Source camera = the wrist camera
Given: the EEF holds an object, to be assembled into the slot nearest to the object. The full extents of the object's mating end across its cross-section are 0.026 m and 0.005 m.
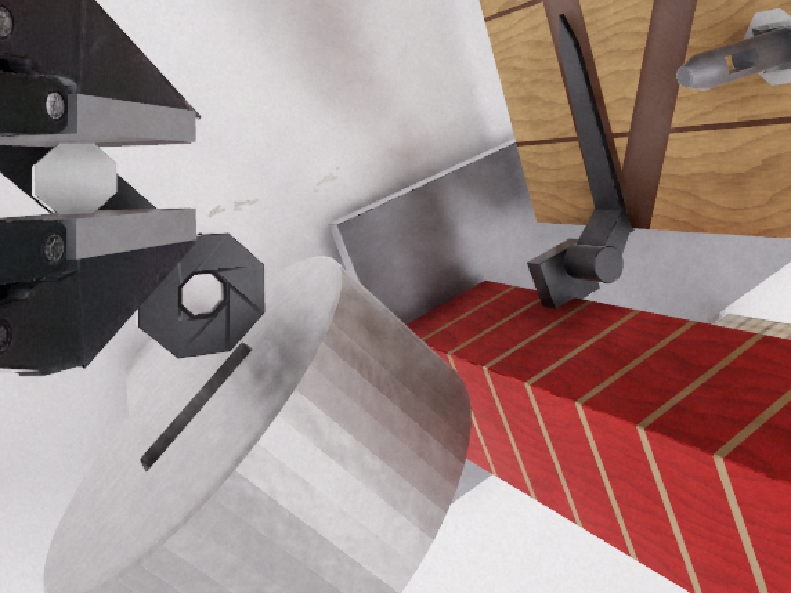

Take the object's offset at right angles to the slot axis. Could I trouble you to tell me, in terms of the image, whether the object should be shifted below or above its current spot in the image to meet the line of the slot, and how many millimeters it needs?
Below, 17.6 mm

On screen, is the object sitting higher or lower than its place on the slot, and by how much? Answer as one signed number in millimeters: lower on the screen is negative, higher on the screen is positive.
+17.6 mm

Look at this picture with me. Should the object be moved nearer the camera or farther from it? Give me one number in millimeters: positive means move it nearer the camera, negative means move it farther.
-3.3 mm
